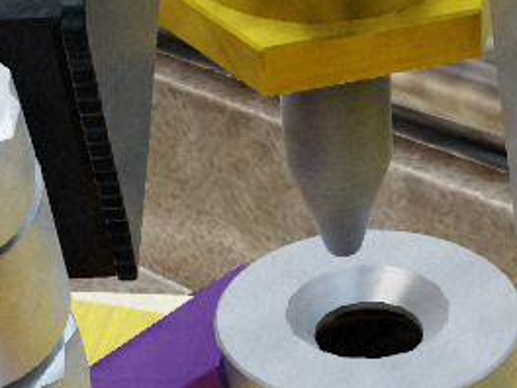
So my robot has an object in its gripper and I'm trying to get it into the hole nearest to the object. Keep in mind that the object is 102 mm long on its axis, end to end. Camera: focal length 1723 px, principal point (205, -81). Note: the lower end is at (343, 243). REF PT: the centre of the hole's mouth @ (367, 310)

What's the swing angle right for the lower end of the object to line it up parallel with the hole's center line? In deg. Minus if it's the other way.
0
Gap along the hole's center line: 7.5 mm
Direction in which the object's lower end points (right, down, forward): [0.08, 0.81, 0.57]
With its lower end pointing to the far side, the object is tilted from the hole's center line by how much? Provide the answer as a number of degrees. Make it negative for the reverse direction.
14
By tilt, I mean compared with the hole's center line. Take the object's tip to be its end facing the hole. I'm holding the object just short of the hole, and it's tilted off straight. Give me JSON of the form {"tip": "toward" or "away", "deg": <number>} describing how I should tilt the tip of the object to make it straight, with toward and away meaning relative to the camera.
{"tip": "toward", "deg": 14}
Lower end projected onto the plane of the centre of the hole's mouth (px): (347, 309)
